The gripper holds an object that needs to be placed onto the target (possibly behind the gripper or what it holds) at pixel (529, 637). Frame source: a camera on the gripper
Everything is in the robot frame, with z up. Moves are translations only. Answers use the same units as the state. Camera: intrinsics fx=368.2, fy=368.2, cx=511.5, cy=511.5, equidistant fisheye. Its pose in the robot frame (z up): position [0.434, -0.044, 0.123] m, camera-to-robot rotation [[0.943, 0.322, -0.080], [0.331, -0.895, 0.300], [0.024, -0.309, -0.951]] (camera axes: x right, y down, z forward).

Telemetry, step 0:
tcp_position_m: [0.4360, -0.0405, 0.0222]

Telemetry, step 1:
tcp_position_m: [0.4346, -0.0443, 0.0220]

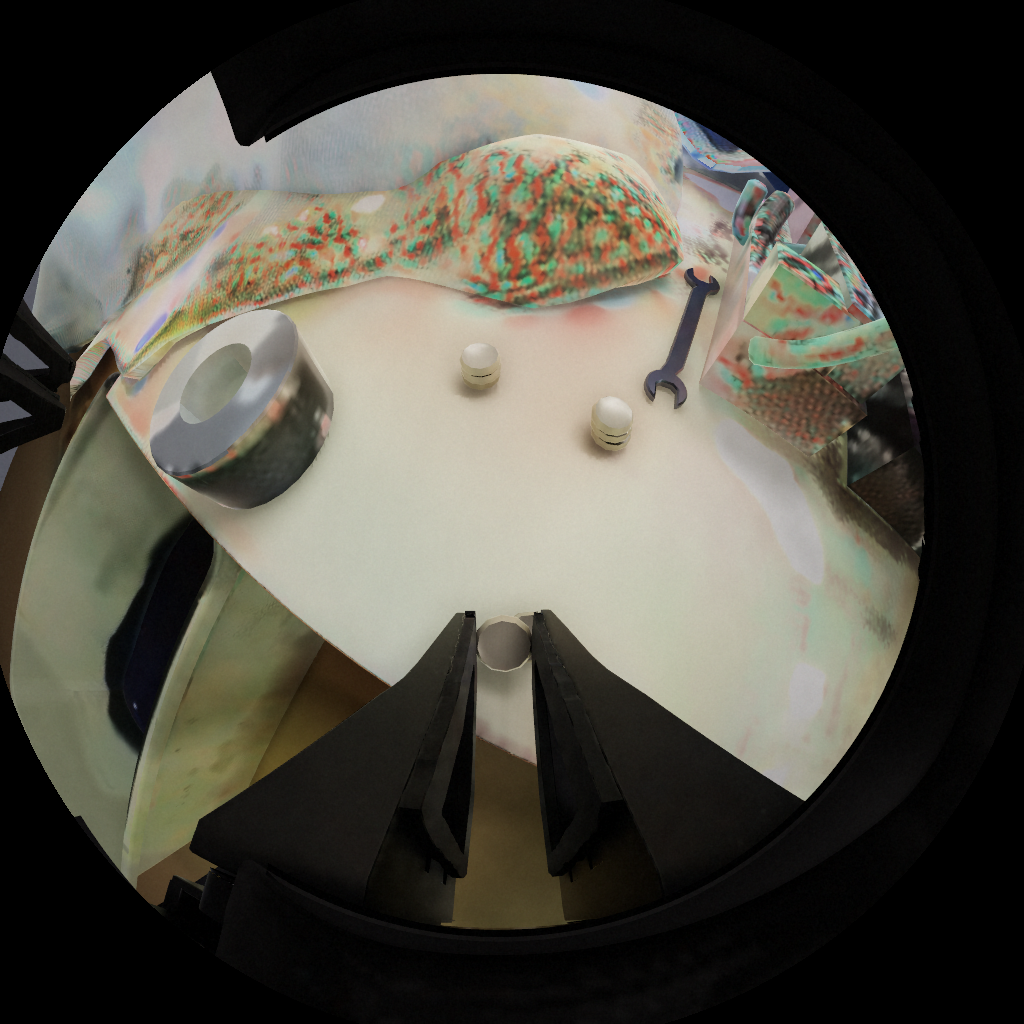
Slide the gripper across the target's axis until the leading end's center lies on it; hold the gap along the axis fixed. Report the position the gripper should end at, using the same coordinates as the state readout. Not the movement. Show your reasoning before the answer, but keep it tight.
Now at [0.4346, -0.0443, 0.0220]
Move by [0.0072, 0.0033, 0.0000]
x: 0.4346 + 0.0072 = 0.4418
y: -0.0443 + 0.0033 = -0.0410
z: 0.0220 + 0.0000 = 0.0220
=> [0.4418, -0.0410, 0.0220]
